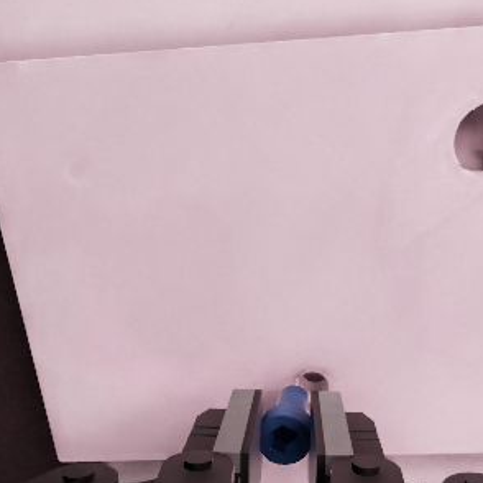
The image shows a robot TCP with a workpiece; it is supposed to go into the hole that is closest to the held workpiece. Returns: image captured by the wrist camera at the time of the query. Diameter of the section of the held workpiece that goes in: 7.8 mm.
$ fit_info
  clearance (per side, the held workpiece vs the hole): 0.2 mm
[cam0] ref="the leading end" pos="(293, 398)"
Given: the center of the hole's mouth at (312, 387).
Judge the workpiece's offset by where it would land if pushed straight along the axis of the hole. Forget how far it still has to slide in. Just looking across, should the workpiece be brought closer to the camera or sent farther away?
closer
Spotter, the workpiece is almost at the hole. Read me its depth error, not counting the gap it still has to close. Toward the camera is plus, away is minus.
-2.1 mm
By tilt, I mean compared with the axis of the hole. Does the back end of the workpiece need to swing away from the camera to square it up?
Yes
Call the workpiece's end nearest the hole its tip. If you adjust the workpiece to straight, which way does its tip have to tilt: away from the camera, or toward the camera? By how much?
Toward the camera, 5 degrees
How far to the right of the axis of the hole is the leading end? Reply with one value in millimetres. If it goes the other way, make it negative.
-4.4
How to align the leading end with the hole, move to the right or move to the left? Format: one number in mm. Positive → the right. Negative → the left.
4.4
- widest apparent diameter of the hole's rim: 31 px
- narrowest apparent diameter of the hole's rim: 29 px
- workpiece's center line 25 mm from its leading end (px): (284, 437)
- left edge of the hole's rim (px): (296, 384)
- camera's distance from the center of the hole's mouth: 17.8 cm
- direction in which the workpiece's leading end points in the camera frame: [0.06, -0.33, 0.94]
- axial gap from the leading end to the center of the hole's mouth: 4.5 mm
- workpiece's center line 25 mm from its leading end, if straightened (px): (284, 445)
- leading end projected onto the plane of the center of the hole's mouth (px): (295, 391)
